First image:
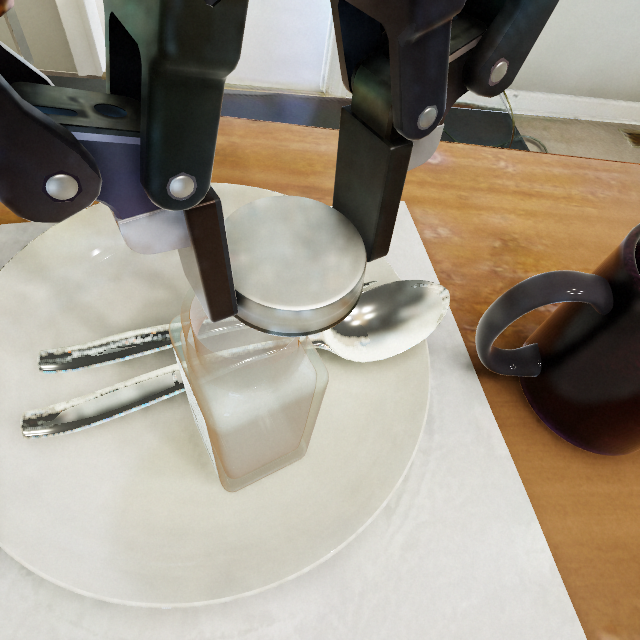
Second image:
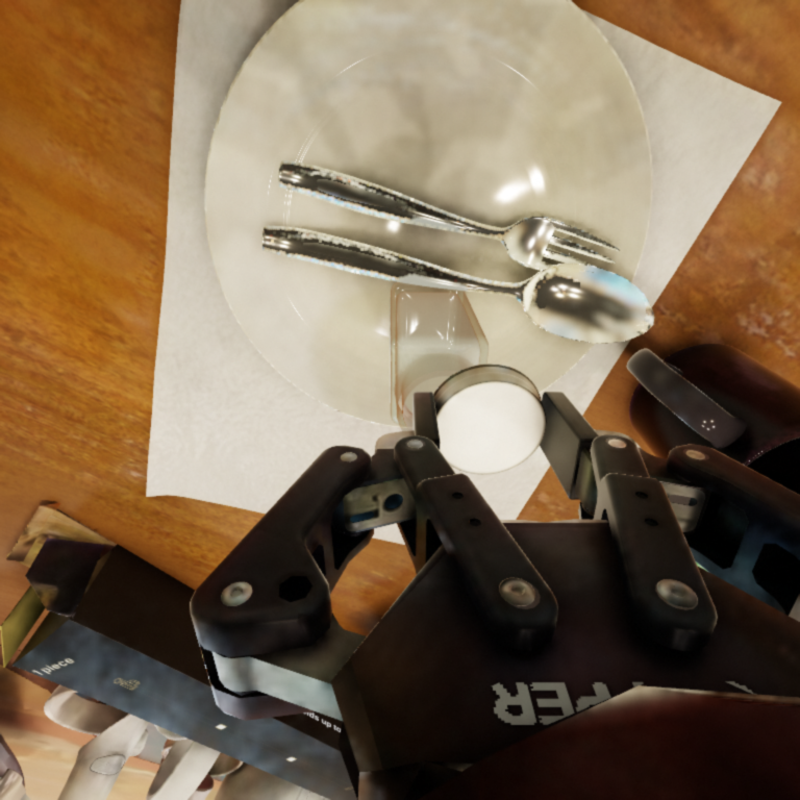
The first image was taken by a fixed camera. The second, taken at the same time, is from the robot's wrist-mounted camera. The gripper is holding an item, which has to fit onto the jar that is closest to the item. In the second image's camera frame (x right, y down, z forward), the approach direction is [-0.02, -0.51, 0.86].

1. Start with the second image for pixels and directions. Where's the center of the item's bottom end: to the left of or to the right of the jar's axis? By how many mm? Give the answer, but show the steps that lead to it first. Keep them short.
Leading end at (483, 414), jar at (443, 412)
Gap along the axis ≈ 6.3 mm
Pushed straight on, it lands at (480, 405)
Its miss has a component of 37.9 px right
Scale that way ≈ 2.54 px/mm
Offset = 37.9 / 2.54 = 14.9 mm
Answer: Right, 14.9 mm
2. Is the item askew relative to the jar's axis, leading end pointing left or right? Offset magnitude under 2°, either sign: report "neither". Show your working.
Leading end at (483, 414)
10 mm back along its center line: (488, 429)
If it were straight, that would be at (488, 429)
The difference has a component of 0.1 px left
At about 2.78 px/mm, that's 0.1 / 2.78 = 0.0 mm
Its rear end leans asin(0.0 / 10) = 0° that way
Answer: neither
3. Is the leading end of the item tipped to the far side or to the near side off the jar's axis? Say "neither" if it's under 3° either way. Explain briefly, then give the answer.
If it were straight, the item would be seen about 34° from end-on
It's seen about 34° from end-on
Its rear end leans 34 - 34 = 0°
Answer: neither
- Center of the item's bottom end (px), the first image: (289, 273)
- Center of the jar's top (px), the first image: (247, 310)
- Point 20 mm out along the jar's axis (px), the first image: (245, 266)
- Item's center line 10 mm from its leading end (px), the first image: (291, 250)
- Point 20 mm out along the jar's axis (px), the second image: (448, 441)
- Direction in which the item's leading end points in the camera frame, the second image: [-0.01, -0.51, 0.86]
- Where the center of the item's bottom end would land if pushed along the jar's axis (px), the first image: (287, 286)
